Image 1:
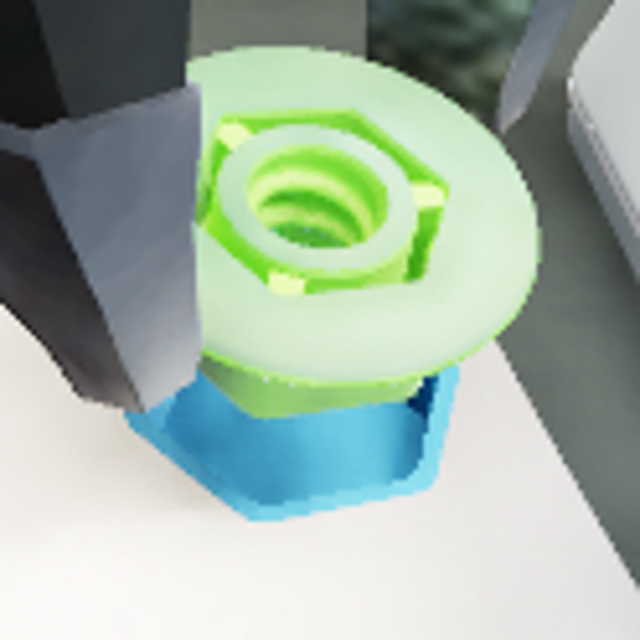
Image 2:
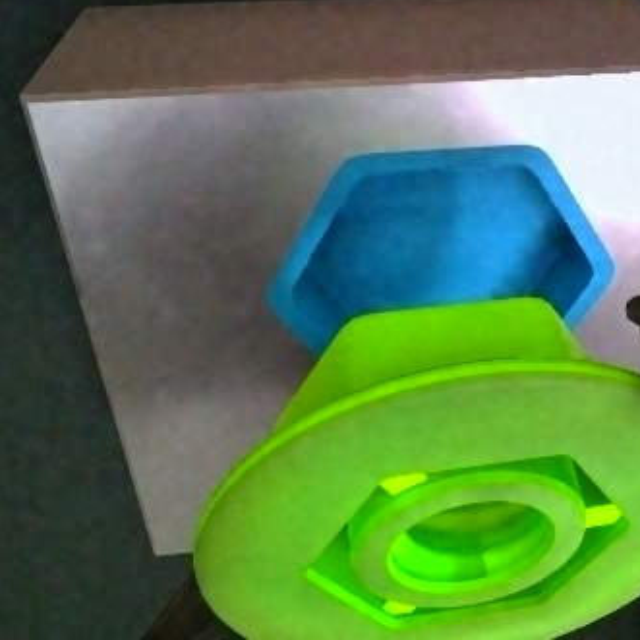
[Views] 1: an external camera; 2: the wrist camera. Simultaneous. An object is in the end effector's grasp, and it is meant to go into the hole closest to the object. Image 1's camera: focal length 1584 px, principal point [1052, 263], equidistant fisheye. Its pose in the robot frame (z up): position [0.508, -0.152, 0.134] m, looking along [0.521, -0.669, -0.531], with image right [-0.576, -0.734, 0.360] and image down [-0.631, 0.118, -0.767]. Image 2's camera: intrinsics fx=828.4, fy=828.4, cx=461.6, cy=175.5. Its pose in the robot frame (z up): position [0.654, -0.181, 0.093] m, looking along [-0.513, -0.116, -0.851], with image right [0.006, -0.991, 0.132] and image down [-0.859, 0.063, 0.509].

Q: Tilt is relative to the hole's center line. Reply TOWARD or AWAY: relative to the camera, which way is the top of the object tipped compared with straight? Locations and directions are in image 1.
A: TOWARD

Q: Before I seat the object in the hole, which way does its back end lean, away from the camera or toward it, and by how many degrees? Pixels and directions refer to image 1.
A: Toward the camera, by 6 degrees.

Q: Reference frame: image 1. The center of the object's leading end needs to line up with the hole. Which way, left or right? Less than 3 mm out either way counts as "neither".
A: neither

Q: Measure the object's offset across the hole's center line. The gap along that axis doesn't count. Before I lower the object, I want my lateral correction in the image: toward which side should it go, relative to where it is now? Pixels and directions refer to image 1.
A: The right.

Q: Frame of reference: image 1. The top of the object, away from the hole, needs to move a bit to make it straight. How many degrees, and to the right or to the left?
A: 4° to the left

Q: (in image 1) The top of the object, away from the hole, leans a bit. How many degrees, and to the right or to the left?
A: 4° to the right

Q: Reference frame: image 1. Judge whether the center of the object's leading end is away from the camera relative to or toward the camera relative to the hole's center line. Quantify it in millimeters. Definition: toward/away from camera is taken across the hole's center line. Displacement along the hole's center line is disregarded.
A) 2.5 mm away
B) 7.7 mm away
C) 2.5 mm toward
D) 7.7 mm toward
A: C

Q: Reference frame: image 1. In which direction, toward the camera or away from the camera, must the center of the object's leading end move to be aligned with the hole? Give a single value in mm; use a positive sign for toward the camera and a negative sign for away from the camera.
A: -2.5
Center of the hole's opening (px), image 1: [295, 390]
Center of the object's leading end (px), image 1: [295, 299]
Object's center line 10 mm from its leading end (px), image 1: [313, 212]
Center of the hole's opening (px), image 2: [445, 285]
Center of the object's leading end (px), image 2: [445, 406]
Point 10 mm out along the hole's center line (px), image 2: [459, 361]
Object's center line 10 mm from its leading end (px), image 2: [467, 523]
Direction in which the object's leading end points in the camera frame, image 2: [-0.17, -0.61, 0.78]
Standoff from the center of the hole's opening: 12.8 mm
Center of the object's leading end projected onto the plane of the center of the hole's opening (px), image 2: [429, 304]
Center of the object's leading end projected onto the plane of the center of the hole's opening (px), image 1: [286, 409]
